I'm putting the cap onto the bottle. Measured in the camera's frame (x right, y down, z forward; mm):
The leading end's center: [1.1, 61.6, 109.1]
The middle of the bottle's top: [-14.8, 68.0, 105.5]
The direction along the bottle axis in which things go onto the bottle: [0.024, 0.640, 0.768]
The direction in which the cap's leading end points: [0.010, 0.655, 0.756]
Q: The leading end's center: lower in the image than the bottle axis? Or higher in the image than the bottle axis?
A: higher
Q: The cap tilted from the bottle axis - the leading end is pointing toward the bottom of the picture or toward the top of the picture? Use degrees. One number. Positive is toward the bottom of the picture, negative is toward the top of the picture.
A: +1
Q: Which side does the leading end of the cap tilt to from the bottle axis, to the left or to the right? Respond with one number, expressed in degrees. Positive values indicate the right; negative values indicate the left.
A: -1
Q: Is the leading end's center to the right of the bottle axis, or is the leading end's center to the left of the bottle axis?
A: right
